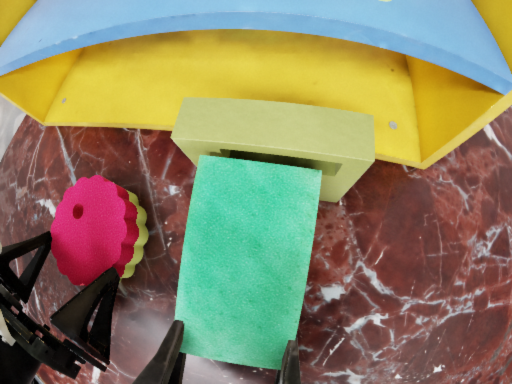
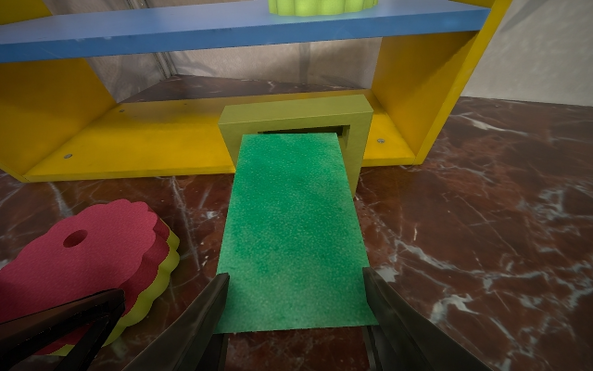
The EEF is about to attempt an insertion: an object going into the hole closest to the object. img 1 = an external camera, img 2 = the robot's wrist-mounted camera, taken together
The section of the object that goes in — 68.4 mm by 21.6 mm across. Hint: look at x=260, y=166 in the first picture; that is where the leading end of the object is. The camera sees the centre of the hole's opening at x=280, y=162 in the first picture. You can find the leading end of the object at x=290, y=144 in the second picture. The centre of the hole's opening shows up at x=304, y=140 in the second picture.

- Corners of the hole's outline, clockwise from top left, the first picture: x=219, y=148, x=343, y=163, x=335, y=176, x=227, y=163
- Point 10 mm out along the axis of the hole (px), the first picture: x=278, y=178
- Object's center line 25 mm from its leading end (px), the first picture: x=254, y=208
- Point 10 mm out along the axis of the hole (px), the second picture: x=305, y=148
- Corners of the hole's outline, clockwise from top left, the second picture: x=257, y=131, x=350, y=124, x=346, y=149, x=263, y=155
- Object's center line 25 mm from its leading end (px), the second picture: x=291, y=168
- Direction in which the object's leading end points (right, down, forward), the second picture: [-0.04, -0.80, 0.60]
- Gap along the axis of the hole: 0.0038 m
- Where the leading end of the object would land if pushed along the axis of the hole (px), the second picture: x=290, y=141
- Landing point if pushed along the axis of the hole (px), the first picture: x=261, y=160
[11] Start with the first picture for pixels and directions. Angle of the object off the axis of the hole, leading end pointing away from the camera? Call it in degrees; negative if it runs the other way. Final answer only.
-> -6
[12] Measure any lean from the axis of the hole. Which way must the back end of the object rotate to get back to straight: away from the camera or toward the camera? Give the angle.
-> Toward the camera, 6°
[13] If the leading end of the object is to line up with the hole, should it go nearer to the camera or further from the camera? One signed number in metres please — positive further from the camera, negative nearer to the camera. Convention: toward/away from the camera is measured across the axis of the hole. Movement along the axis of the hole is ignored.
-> -0.0009
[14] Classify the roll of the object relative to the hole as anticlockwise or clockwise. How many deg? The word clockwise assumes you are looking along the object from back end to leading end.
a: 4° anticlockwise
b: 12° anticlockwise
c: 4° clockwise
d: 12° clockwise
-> c
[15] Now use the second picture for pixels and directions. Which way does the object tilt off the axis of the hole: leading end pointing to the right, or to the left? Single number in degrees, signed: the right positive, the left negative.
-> 0
